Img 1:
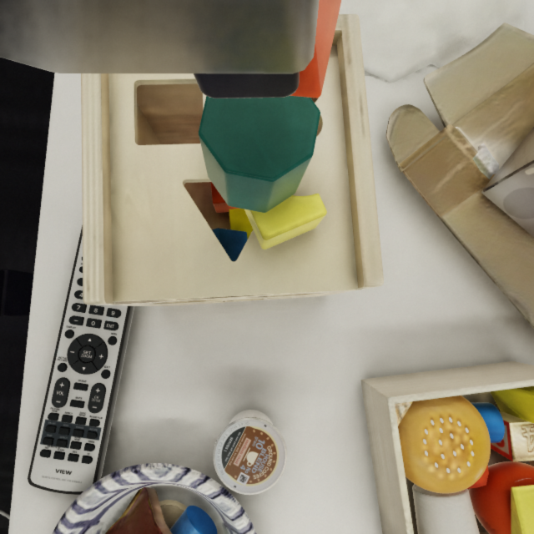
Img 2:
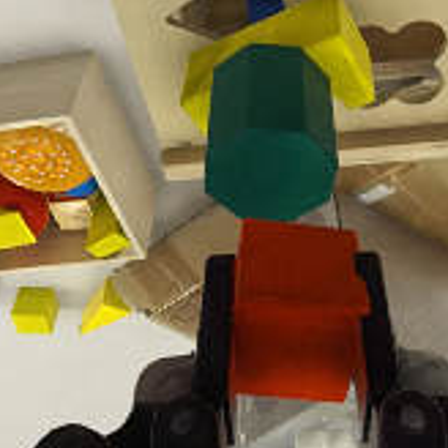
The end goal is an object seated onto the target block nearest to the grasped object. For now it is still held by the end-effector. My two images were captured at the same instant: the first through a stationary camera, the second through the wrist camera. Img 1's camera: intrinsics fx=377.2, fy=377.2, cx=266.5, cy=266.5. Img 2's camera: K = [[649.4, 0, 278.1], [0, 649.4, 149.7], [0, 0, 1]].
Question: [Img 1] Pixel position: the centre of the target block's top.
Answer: (259, 121)
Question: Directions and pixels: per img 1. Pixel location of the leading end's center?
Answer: (273, 42)
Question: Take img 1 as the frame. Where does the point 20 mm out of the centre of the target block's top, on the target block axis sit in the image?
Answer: (261, 85)
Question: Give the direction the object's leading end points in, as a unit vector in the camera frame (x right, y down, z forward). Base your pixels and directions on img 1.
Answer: [0.20, 0.14, 0.97]
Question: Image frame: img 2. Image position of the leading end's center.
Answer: (291, 268)
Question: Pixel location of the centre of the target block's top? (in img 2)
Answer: (270, 180)
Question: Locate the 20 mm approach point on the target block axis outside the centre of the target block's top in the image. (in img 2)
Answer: (268, 234)
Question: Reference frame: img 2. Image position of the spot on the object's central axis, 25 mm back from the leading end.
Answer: (293, 342)
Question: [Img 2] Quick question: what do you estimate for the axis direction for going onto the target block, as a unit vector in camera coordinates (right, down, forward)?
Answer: [0.01, -0.69, 0.72]
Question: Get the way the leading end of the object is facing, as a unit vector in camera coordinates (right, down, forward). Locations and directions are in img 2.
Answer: [-0.01, -0.50, 0.86]
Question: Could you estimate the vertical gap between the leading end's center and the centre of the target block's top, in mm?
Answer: 29.1 mm
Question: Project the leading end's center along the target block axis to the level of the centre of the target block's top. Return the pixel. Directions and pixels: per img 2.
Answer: (290, 185)
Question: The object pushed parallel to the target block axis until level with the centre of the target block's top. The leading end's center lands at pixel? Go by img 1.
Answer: (268, 104)
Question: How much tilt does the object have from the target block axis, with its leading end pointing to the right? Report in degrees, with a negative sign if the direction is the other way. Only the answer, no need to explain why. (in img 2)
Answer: -1
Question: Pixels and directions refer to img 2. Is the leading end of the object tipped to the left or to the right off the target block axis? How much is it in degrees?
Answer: Left, 1°
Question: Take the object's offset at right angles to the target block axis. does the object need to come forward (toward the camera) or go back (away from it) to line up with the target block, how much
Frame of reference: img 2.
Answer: forward, 2.3 mm
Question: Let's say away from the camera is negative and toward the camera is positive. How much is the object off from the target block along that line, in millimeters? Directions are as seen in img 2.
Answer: -2.3 mm
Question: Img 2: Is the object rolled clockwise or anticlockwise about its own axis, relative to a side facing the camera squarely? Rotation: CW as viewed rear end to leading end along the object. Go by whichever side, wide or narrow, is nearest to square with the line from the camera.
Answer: Clockwise
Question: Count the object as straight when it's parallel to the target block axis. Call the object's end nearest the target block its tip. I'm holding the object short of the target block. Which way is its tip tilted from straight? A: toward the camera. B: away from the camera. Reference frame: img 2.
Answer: B
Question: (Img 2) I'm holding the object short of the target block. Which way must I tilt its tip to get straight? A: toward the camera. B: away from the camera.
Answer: A
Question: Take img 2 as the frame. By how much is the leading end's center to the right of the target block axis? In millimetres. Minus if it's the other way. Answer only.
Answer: 6.0
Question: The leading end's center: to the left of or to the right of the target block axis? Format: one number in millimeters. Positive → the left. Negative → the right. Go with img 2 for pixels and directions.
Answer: -6.0
